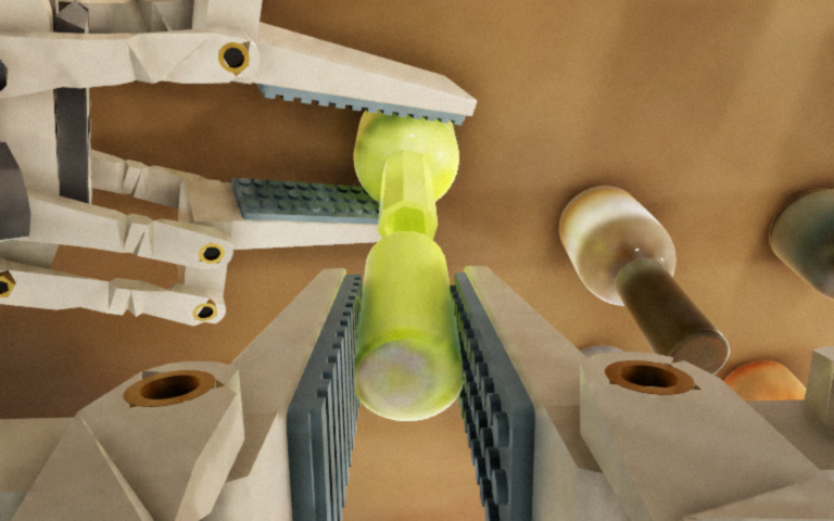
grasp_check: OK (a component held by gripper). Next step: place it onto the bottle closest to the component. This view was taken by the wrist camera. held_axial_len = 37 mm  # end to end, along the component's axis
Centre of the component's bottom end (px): (406, 266)
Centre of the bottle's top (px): (407, 227)
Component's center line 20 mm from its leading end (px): (406, 319)
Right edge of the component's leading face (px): (446, 265)
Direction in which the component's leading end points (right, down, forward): [-0.03, -0.46, 0.89]
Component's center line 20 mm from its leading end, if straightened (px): (407, 322)
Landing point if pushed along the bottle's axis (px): (405, 251)
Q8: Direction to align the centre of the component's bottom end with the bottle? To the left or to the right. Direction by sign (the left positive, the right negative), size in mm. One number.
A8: -1
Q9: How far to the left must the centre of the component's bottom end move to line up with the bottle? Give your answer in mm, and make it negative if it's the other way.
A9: -1
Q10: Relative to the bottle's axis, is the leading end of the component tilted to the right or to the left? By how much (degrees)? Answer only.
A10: 0.1° right
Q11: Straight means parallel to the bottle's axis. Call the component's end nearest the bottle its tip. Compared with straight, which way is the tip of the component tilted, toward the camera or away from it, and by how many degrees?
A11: Away from the camera, 2.1°
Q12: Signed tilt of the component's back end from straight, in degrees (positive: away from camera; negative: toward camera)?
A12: -2.1°
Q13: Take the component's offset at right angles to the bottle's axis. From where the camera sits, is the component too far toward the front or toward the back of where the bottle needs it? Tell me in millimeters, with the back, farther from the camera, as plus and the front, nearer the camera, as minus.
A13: +6 mm
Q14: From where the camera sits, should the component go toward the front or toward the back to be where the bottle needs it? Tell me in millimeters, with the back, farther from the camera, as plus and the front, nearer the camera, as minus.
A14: -6 mm
